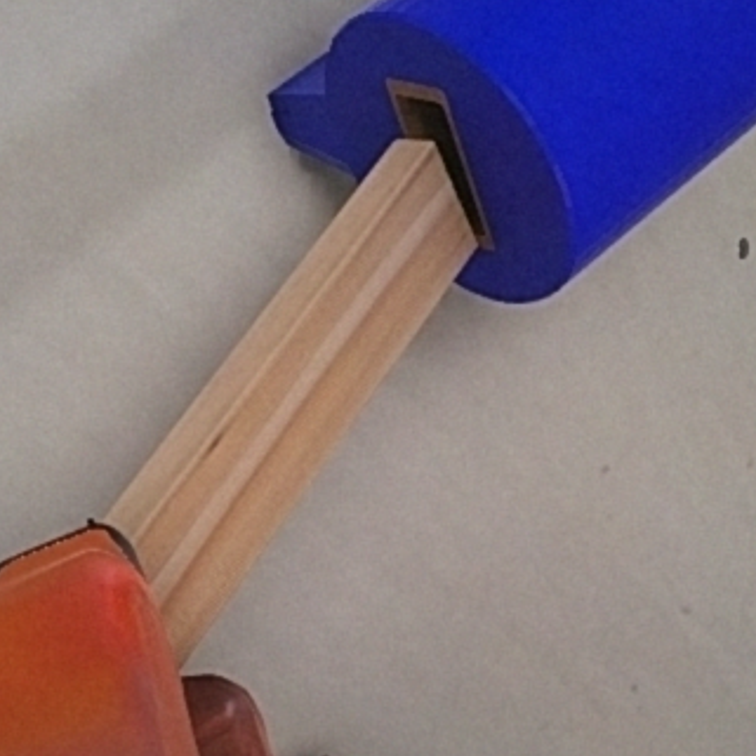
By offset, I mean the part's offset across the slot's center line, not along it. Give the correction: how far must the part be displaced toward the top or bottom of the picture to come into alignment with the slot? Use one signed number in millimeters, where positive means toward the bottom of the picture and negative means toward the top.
-2 mm
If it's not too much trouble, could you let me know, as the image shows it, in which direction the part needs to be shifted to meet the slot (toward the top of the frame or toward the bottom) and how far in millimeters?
Toward the top of the frame, 2 mm
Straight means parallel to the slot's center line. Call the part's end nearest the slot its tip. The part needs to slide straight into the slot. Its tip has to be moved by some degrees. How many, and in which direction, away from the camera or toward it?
8 degrees, toward the camera.
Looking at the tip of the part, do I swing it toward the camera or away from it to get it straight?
Toward
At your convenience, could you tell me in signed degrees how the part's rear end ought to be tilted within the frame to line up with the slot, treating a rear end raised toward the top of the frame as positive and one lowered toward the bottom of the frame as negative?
+13°
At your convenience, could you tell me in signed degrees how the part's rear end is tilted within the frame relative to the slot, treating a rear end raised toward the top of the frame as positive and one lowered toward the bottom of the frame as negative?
-13°
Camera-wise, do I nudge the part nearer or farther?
nearer
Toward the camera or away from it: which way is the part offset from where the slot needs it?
Away
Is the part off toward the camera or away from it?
away
